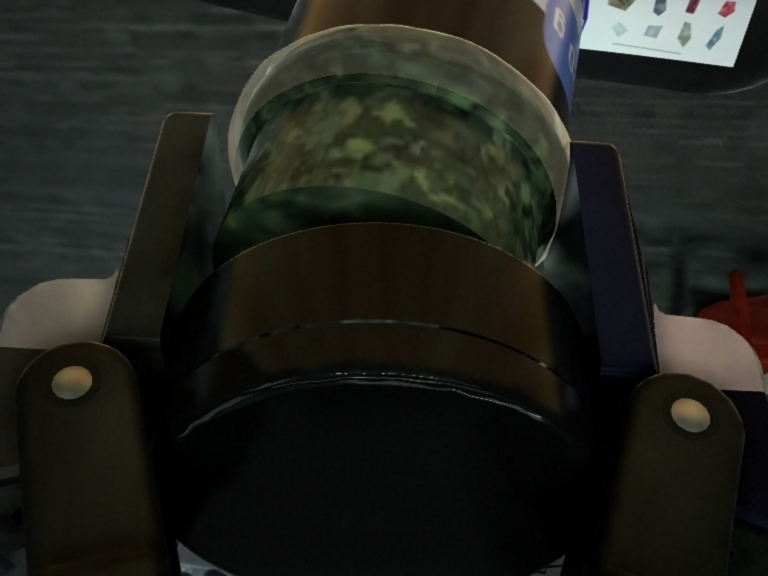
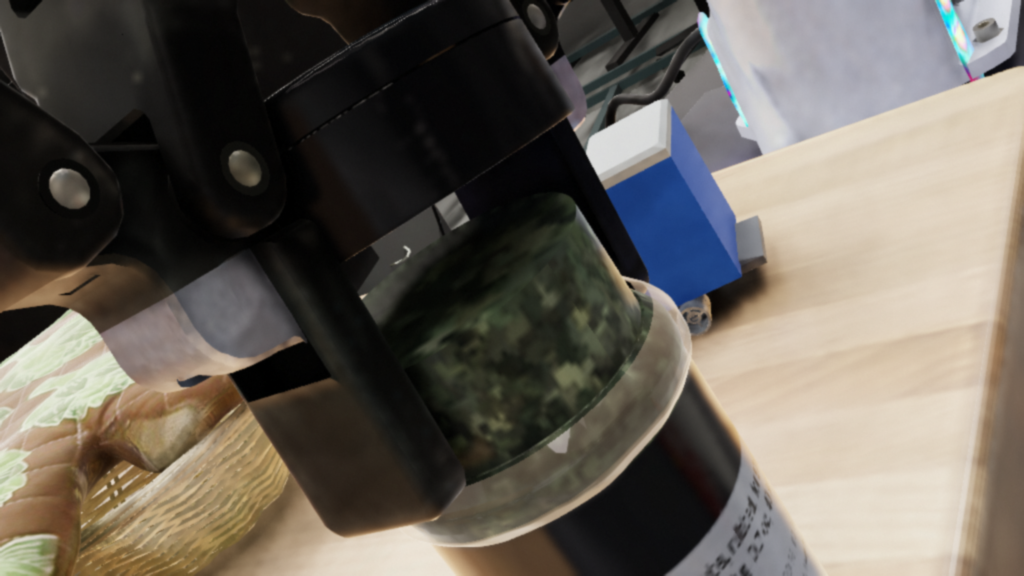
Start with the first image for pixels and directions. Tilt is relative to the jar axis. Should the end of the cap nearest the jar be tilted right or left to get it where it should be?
right
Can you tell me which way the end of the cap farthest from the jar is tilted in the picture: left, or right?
Right
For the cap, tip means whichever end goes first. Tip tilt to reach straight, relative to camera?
8° toward the camera.
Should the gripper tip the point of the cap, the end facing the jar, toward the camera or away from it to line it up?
Toward the camera
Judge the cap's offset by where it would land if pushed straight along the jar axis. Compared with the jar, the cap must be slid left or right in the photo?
Left
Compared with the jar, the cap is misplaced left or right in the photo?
Right
